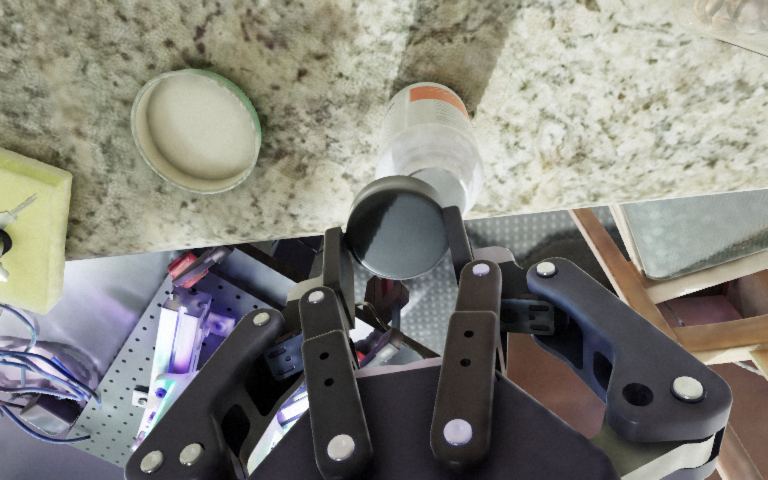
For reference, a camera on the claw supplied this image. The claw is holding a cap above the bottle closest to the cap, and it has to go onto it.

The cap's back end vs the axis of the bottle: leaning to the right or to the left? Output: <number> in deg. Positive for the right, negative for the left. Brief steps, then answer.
Leading end at (398, 220)
10 mm back along its center line: (398, 233)
If it were straight, that would be at (398, 233)
The difference has a component of 0.4 px to the right
At about 2.59 px/mm, that's 0.4 / 2.59 = 0.2 mm
Its back end leans asin(0.2 / 10) = 1° that way, so its leading end points to the left
Answer: 1
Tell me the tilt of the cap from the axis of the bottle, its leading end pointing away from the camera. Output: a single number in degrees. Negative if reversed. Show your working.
Leading end at (398, 220)
10 mm back along its center line: (398, 233)
If it were straight, that would be at (398, 233)
The difference has a component of 0.0 px further from the camera
At about 2.24 px/mm, that's 0.0 / 2.24 = 0.0 mm
Its back end leans asin(0.0 / 10) = 0° that way
Answer: 0
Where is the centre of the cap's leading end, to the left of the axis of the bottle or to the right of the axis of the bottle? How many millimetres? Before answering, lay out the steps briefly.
Leading end at (398, 220), bottle at (431, 202)
Gap along the axis ≈ 13.7 mm
Pushed straight on, it lands at (399, 205)
Its miss has a component of 32.5 px to the left
Scale that way ≈ 2.36 px/mm
Offset = 32.5 / 2.36 = 13.8 mm
Answer: 13.8 mm left
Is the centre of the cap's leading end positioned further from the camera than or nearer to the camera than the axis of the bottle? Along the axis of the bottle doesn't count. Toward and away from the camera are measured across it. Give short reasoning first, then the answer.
Leading end at (398, 220), bottle at (431, 202)
Gap along the axis ≈ 13.7 mm
Pushed straight on, it lands at (399, 205)
Its miss has a component of 2.1 px further from the camera
Scale that way ≈ 2.11 px/mm
Offset = 2.1 / 2.11 = 1.0 mm
Answer: further
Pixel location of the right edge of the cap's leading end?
(448, 219)
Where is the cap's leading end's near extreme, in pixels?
(396, 174)
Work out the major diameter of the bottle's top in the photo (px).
75
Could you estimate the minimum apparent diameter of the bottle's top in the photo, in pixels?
66
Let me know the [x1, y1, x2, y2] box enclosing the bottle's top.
[394, 167, 468, 234]
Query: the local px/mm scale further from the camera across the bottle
2.1
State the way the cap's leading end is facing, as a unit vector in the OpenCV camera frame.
[0.03, -0.51, 0.86]
